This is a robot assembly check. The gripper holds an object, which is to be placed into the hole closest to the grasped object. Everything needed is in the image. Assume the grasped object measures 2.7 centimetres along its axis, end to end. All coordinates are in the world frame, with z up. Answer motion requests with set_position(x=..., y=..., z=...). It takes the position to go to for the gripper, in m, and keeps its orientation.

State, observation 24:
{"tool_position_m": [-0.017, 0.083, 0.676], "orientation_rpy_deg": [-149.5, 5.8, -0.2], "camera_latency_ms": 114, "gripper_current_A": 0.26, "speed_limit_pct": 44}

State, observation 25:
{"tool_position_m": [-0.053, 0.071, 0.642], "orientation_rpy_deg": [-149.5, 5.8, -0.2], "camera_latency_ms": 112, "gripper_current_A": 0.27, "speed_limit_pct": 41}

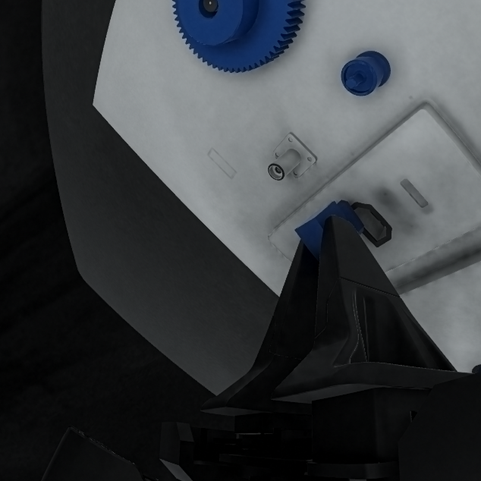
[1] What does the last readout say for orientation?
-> [-149.5, 5.8, -0.2]
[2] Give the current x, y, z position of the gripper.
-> [-0.053, 0.071, 0.642]
